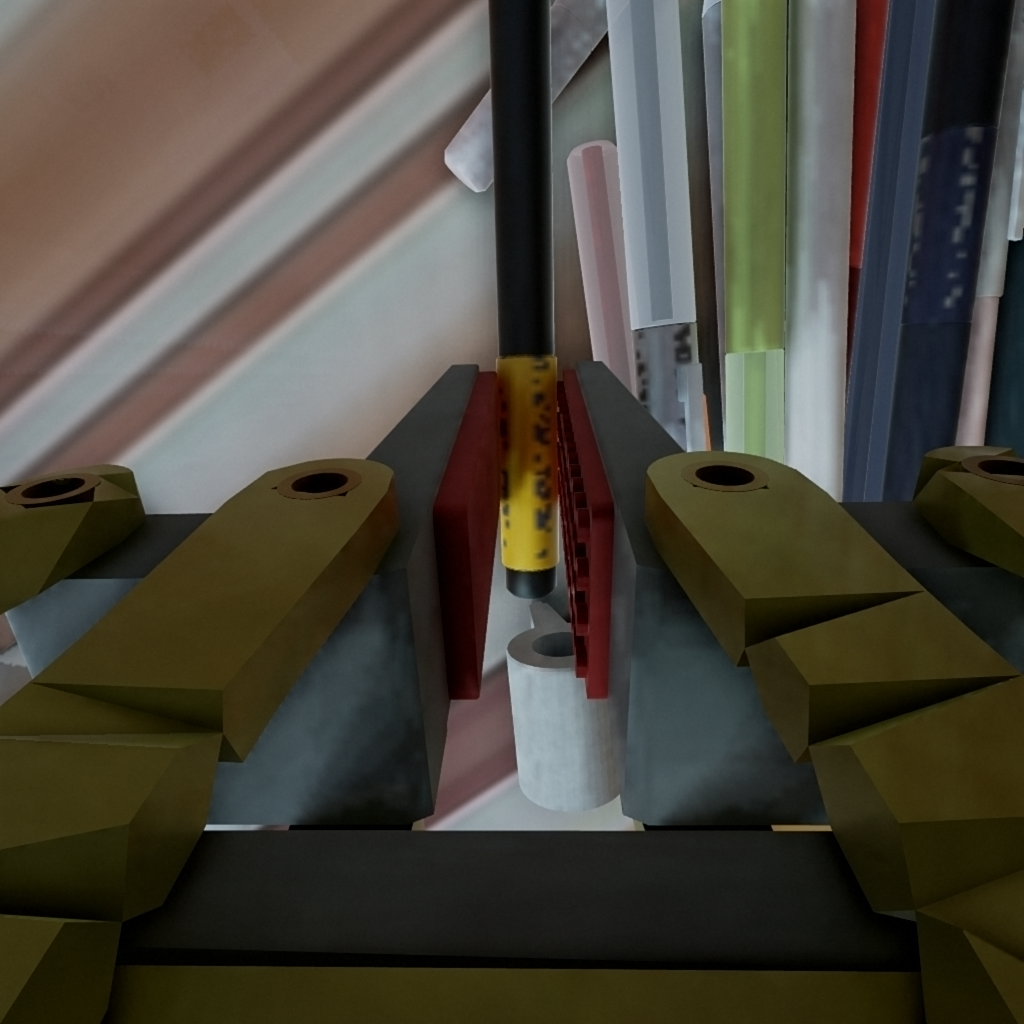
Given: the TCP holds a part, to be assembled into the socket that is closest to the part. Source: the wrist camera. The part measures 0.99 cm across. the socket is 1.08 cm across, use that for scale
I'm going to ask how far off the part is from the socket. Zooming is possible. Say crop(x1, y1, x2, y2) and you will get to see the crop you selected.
crop(370, 400, 700, 730)
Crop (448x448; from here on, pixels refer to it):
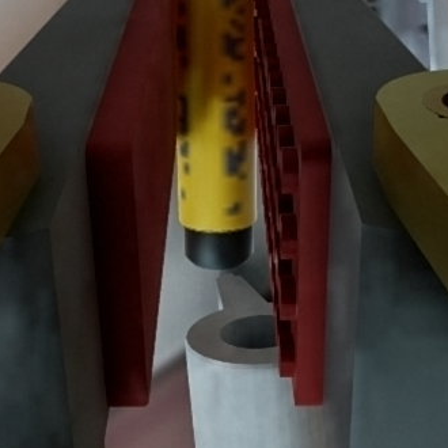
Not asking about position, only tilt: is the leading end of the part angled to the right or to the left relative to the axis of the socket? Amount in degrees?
left, 4°
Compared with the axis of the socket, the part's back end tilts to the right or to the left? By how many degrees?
right, 4°
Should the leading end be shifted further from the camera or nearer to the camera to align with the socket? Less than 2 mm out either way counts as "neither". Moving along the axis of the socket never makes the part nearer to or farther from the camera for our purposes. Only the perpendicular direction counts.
neither
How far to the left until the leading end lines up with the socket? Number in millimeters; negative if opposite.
-5
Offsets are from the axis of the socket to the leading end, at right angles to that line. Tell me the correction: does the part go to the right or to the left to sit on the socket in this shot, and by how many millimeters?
To the right, 5 millimeters
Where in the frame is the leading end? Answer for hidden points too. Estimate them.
(218, 261)
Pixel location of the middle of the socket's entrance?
(260, 331)
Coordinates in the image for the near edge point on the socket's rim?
(262, 348)
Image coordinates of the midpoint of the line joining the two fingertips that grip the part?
(214, 49)
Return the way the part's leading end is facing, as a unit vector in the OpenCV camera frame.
[0.03, 0.98, 0.21]
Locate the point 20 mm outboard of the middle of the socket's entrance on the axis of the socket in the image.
(248, 184)
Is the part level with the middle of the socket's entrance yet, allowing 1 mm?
no
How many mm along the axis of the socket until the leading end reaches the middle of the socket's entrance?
10 mm
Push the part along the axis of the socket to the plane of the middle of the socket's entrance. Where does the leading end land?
(225, 331)
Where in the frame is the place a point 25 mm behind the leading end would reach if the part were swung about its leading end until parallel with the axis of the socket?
(201, 70)
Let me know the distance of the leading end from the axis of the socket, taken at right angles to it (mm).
5 mm
